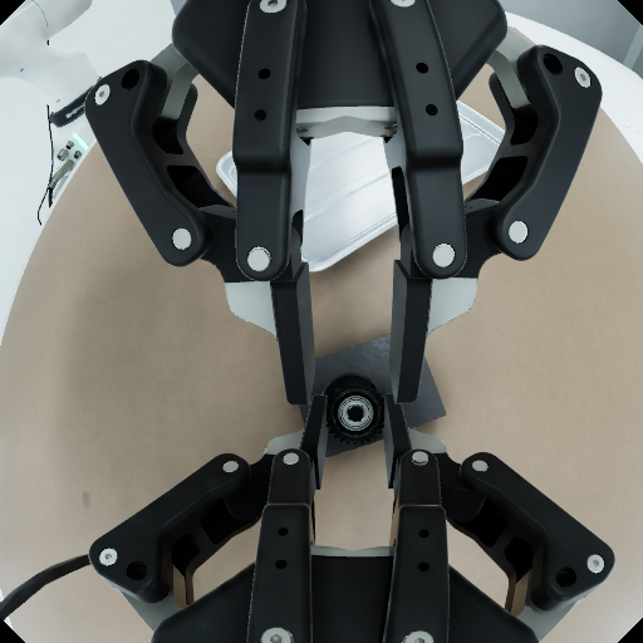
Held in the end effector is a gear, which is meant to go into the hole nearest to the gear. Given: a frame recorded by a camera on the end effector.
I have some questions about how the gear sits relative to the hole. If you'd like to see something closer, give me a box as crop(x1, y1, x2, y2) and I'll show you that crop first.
crop(250, 370, 400, 520)
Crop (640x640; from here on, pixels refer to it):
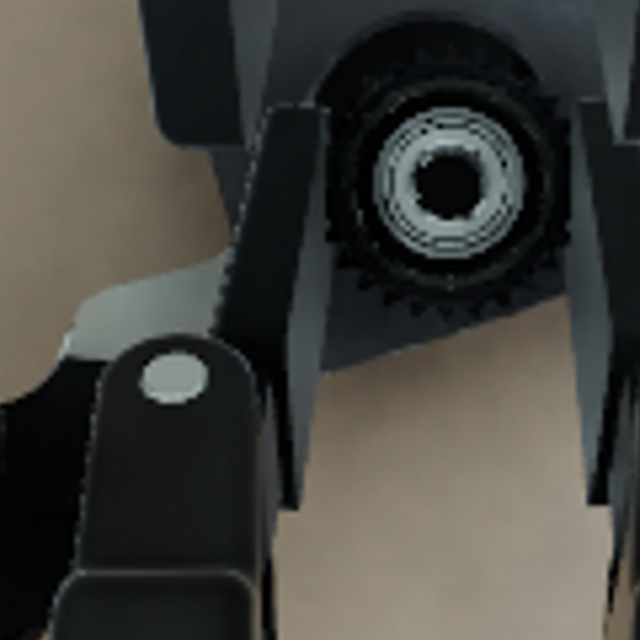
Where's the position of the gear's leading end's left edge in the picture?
(321, 188)
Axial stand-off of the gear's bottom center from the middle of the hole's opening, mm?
Hard to tell from nearly end-on: roughly 0 to 14 mm. A look from the side would help.
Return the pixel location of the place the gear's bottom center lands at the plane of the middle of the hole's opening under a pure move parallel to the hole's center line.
(448, 186)
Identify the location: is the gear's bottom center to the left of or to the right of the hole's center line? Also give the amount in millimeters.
1.8 mm right
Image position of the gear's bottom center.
(449, 186)
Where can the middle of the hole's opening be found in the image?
(431, 140)
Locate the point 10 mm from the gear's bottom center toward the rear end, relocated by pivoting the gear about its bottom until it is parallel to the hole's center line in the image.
(450, 183)
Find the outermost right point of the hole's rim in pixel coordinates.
(564, 135)
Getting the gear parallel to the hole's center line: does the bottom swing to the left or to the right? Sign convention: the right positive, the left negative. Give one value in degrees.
-1
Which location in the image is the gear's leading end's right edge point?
(576, 181)
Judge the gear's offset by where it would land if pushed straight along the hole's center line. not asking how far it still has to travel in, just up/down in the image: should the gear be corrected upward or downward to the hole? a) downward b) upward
b
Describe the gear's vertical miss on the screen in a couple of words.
Too far down
